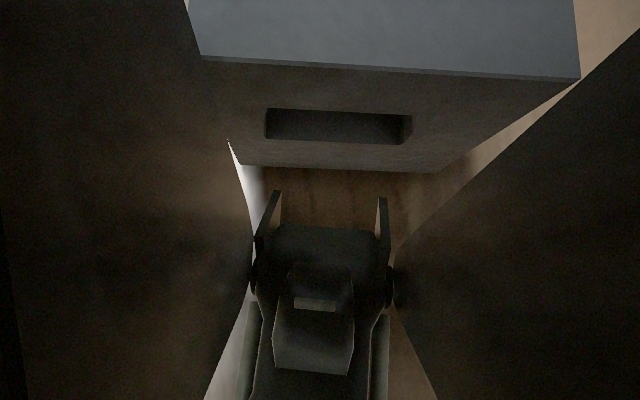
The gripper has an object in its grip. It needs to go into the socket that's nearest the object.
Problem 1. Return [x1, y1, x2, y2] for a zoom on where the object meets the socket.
[140, 10, 530, 400]
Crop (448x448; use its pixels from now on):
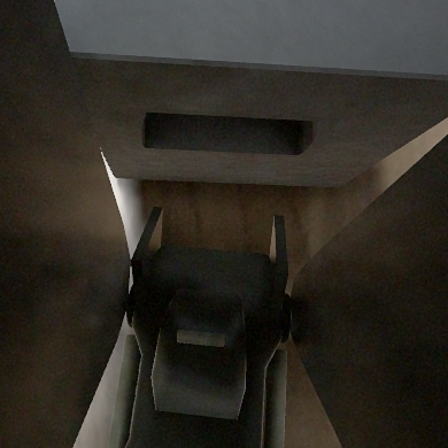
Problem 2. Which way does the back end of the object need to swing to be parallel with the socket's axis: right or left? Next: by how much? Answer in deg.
4 degrees right
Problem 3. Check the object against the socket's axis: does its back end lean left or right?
Left
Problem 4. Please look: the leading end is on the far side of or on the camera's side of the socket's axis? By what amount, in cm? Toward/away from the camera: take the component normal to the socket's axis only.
1.14 cm to the far side
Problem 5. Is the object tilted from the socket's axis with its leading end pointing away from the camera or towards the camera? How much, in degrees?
9 degrees away
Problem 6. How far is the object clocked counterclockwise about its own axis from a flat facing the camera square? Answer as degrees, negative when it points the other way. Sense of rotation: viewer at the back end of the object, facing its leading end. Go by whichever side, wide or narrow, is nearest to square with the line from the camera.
5
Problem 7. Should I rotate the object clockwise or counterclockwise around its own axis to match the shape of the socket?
Clockwise
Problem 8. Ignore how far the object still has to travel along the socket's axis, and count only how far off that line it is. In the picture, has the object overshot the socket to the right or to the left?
It has overshot to the left.
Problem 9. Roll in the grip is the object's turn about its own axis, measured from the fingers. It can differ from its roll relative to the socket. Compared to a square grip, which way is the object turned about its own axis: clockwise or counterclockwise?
Counterclockwise
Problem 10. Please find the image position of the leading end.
(217, 210)
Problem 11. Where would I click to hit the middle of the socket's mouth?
(228, 136)
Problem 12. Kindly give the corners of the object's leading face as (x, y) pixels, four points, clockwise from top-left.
(152, 205), (284, 214), (283, 216), (153, 206)
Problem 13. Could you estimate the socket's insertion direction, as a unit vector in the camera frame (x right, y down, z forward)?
[0.02, -0.98, 0.18]
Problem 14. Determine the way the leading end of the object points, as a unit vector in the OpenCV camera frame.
[0.10, -0.94, 0.33]
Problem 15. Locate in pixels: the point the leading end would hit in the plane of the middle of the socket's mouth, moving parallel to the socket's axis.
(218, 153)
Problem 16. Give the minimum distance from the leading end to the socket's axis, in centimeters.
1.15
